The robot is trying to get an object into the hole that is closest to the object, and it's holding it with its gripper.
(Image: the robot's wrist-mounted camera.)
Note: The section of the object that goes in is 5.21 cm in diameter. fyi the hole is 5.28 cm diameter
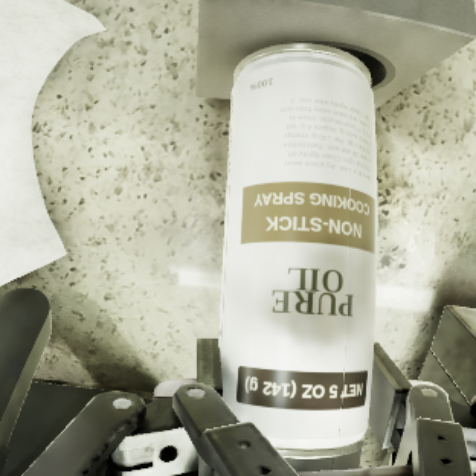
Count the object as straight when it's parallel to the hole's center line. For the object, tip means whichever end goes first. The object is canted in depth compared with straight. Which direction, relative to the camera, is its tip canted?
Away from the camera

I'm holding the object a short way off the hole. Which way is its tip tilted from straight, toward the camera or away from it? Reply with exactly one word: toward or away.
away

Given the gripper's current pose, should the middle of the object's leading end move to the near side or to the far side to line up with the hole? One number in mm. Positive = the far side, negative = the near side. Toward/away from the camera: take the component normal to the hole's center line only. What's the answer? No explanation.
6.7

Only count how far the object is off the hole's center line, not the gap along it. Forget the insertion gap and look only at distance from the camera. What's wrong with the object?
Too close to the camera.

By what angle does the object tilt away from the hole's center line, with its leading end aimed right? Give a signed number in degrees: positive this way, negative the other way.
-1

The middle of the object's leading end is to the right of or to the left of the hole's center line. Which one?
Left
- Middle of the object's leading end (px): (302, 79)
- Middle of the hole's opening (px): (318, 72)
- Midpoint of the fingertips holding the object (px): (286, 362)
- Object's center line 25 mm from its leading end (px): (302, 139)
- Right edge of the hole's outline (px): (386, 76)
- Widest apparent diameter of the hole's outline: 135 px
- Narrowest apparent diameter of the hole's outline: 49 px
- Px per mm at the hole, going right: 2.6
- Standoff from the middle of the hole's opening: 5.6 mm
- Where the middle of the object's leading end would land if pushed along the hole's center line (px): (302, 65)
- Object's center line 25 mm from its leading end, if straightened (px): (301, 143)
